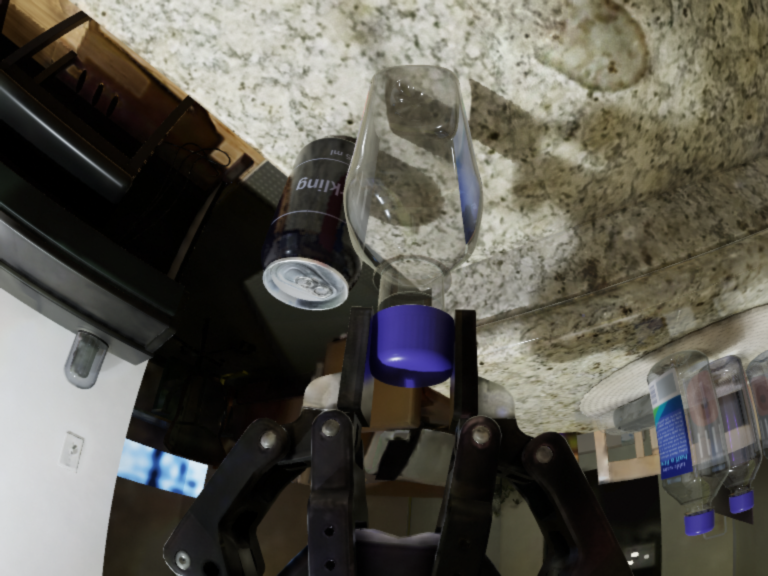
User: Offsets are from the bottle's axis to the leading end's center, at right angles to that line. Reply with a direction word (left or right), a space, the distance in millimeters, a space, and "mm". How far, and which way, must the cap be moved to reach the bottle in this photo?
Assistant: left 1 mm
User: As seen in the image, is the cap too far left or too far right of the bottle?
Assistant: Too far right
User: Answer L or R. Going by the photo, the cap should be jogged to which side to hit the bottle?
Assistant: L
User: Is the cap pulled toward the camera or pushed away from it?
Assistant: pulled
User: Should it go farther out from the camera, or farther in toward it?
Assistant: Farther out from the camera, 2 mm.
